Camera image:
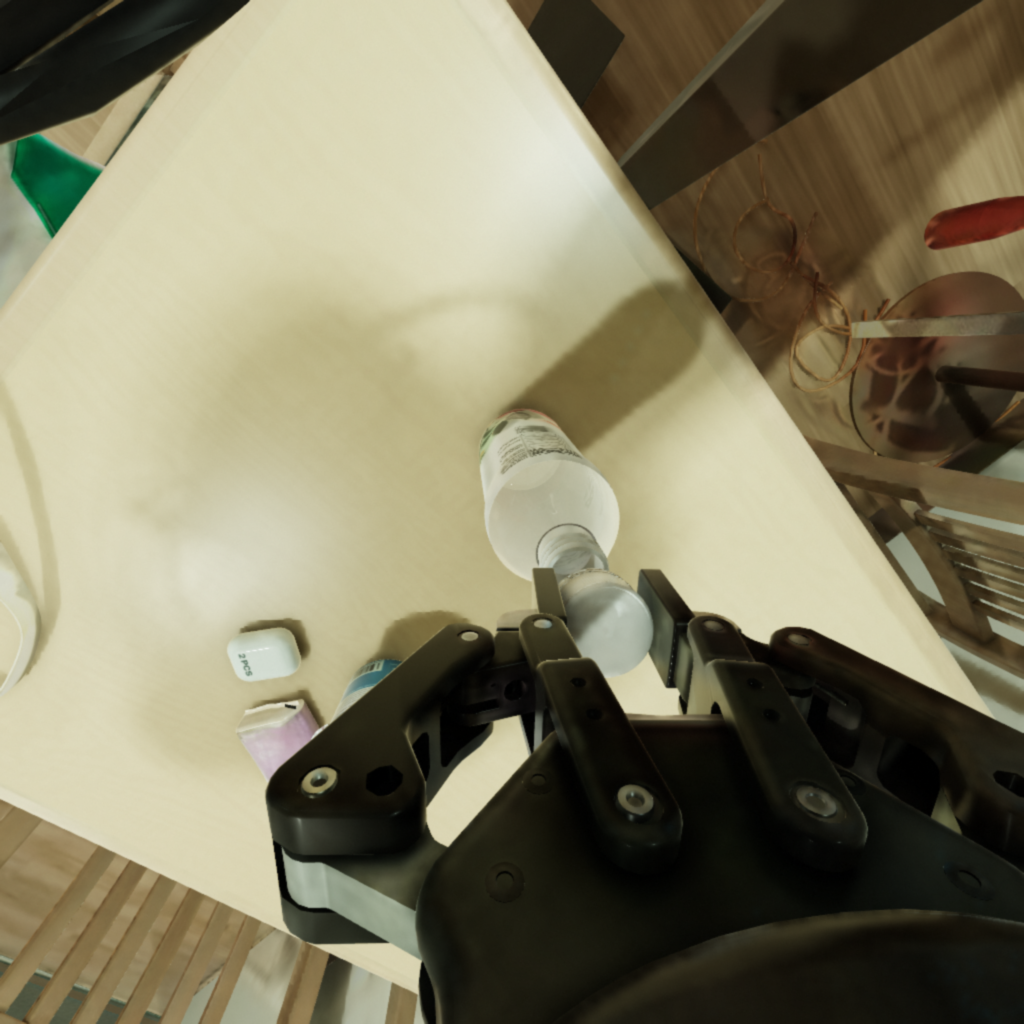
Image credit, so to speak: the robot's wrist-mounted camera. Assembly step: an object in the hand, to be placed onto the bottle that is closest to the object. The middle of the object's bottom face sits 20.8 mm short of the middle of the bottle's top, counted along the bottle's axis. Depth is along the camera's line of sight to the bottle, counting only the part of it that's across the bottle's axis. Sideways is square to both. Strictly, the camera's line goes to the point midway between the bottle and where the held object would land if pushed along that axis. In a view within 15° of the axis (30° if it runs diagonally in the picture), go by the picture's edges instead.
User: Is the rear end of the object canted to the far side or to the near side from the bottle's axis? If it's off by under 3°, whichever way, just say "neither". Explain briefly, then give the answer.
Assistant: If it were straight, the object would be seen about 36° from end-on
It's seen about 16° from end-on
Its rear end leans 36 - 16 = 20° to the near side, so its leading end points to the far side
Final answer: Near side
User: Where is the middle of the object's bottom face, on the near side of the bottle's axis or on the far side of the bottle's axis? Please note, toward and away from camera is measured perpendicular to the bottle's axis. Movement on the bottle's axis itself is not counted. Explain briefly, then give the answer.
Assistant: Leading end at (592, 614), bottle at (577, 576)
Gap along the axis ≈ 20.8 mm
Pushed straight on, it lands at (579, 584)
Its miss has a component of 8.9 px to the far side
Scale that way ≈ 2.22 px/mm
Offset = 8.9 / 2.22 = 4.0 mm
Final answer: Far side
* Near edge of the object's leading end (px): (572, 572)
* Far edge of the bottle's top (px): (588, 601)
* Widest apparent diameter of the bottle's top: 65 px
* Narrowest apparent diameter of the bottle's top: 56 px
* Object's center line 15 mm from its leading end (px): (601, 624)
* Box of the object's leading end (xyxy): [546, 568, 638, 659]
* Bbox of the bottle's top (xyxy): [545, 546, 608, 603]
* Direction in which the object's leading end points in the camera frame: [-0.02, -0.01, 1.00]
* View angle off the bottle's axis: 31°
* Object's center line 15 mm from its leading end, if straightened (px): (603, 639)
